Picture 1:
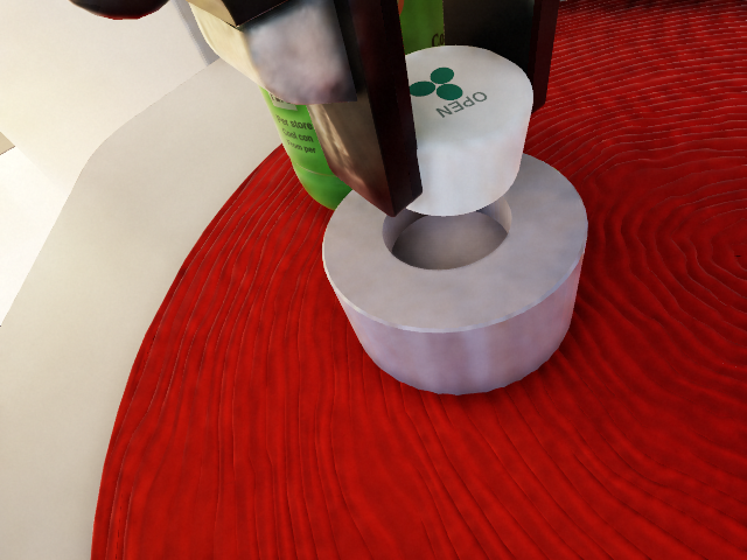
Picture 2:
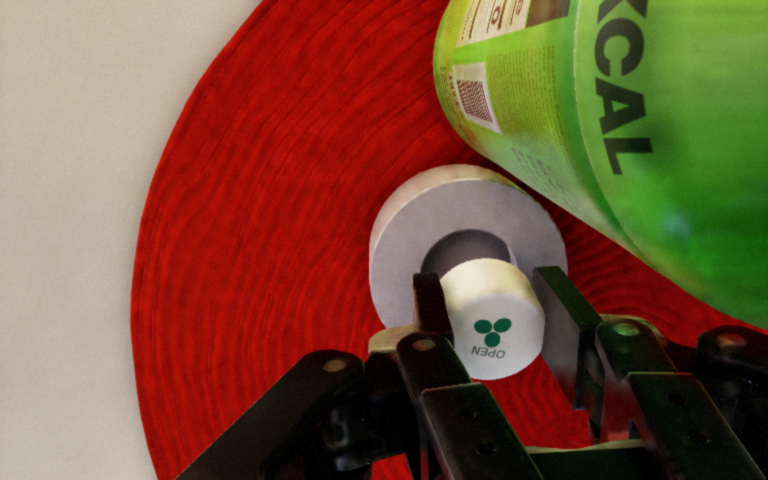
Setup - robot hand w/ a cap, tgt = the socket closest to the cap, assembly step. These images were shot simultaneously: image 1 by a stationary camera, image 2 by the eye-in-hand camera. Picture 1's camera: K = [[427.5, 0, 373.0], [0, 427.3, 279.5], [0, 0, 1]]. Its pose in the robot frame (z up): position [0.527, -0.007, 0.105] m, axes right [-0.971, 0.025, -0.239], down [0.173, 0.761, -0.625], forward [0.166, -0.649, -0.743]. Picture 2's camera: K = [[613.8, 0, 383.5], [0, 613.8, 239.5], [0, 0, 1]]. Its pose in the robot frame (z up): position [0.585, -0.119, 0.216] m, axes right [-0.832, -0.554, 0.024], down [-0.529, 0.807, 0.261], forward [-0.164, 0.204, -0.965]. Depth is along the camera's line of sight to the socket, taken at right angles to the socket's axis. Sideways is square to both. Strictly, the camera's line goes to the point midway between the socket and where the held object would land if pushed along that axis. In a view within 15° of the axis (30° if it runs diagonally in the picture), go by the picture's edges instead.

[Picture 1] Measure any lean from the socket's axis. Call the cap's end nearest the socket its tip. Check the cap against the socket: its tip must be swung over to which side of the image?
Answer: Right

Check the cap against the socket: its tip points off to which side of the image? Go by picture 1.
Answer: Left

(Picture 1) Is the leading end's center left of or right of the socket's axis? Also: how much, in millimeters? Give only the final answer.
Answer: 2 mm right

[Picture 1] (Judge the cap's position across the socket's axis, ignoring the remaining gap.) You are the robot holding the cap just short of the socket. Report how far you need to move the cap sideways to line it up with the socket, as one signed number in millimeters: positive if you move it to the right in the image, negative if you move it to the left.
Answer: -2 mm
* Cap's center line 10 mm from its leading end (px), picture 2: (487, 321)
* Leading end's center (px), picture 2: (481, 302)
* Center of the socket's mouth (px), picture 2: (469, 276)

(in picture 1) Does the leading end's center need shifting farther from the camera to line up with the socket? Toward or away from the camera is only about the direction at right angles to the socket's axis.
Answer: Yes

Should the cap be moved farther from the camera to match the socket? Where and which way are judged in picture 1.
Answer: Yes
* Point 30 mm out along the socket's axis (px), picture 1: (426, 106)
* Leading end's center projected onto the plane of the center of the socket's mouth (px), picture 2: (471, 282)
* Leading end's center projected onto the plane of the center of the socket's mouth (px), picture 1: (452, 223)
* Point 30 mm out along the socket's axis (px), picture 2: (486, 312)
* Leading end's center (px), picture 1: (444, 163)

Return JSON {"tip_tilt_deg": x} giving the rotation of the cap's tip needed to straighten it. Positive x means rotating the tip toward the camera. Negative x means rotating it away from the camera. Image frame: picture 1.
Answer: {"tip_tilt_deg": 8.4}

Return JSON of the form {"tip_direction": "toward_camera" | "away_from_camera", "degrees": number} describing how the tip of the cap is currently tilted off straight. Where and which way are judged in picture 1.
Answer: {"tip_direction": "away_from_camera", "degrees": 8.4}
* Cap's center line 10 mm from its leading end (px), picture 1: (445, 124)
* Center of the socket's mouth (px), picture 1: (444, 221)
